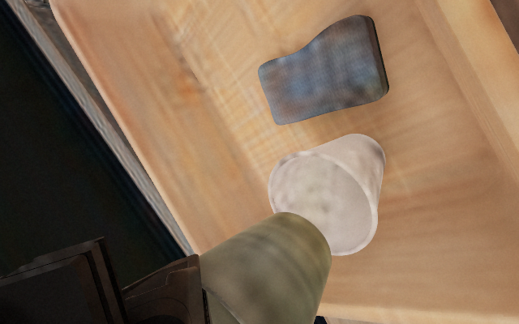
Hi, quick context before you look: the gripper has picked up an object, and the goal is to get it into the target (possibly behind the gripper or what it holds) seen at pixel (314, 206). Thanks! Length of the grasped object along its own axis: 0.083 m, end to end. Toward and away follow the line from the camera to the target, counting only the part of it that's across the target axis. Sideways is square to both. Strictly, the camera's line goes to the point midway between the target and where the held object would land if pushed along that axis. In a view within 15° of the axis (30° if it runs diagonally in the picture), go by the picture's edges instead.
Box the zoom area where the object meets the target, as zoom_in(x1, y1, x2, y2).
zoom_in(180, 34, 470, 324)
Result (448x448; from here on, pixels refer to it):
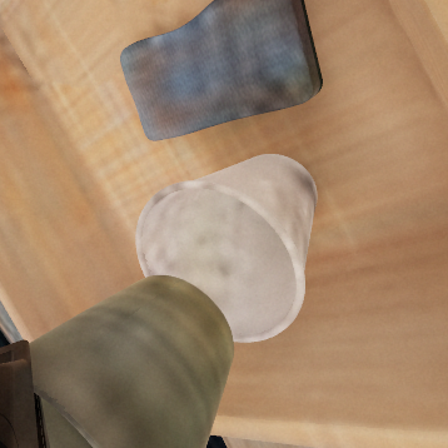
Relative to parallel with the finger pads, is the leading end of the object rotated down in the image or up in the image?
Up
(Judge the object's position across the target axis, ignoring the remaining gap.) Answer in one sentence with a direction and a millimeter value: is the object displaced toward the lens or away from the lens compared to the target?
It is displaced 14.3 mm away from the lens.
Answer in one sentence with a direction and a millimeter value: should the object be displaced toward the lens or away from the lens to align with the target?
It should be displaced 14.3 mm toward the lens.
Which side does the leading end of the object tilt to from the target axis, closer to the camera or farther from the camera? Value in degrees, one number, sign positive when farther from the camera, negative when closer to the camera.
3
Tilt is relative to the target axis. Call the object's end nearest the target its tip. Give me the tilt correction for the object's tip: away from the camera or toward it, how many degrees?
Toward the camera, 3°
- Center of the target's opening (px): [207, 266]
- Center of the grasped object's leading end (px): [179, 325]
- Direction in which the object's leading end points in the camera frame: [0.58, -0.33, 0.75]
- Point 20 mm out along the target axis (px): [188, 288]
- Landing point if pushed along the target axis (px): [206, 292]
